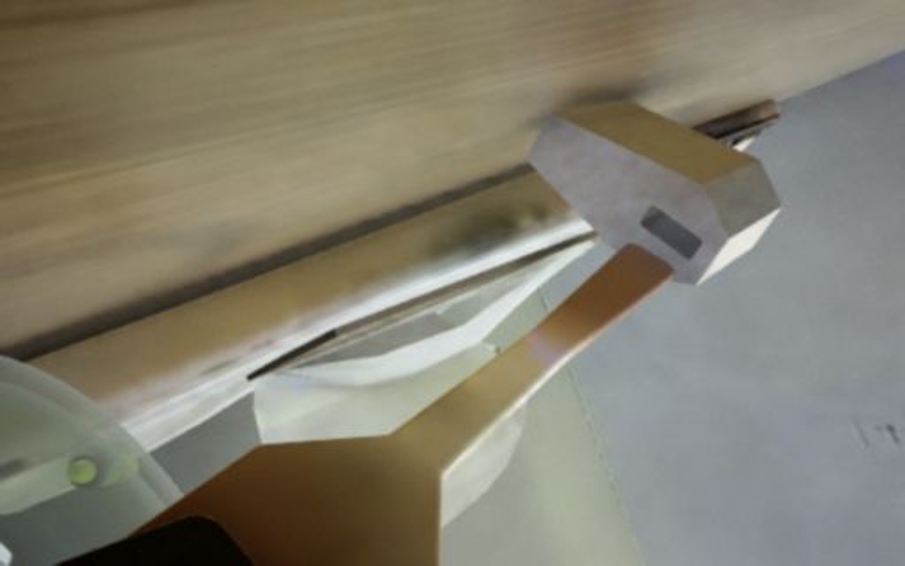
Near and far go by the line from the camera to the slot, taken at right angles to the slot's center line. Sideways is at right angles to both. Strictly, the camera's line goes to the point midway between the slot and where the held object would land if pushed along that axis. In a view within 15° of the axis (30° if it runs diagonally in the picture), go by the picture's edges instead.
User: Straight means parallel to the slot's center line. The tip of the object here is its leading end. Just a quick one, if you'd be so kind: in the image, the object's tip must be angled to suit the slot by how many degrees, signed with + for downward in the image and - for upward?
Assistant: +4°

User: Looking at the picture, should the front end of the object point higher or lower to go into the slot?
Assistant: lower

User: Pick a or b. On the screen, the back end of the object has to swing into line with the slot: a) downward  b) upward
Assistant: b

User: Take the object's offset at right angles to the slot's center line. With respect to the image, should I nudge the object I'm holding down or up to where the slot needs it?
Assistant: up

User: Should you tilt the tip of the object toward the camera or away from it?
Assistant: toward

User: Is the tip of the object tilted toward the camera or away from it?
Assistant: away

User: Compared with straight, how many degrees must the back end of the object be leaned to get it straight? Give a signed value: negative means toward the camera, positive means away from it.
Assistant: +3°

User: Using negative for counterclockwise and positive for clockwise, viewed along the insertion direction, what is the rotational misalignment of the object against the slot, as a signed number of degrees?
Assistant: -4°

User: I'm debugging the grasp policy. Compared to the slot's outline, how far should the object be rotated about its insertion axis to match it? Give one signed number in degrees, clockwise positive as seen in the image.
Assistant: 4°

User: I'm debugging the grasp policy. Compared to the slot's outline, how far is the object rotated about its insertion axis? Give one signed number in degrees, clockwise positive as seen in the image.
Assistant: -4°

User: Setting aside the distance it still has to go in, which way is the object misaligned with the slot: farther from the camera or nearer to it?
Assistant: Nearer

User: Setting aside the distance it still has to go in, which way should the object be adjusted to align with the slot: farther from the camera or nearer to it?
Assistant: Farther

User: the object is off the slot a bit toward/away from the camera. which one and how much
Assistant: toward, 0.9 mm
